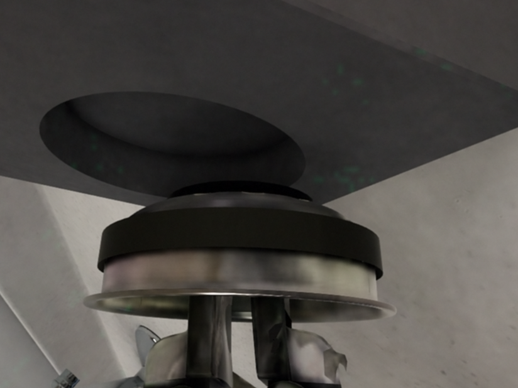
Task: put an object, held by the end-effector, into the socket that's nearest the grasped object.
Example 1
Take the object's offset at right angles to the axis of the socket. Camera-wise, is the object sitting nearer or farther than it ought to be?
nearer
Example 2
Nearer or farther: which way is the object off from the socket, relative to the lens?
Nearer
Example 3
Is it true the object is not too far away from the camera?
Yes
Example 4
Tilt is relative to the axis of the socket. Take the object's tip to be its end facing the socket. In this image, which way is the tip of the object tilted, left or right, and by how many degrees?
Left, 4 degrees
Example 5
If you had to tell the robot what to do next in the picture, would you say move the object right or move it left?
I'd say move it left.
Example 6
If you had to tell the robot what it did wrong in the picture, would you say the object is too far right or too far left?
I'd say it's too far right.
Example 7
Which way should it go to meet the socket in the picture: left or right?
Left
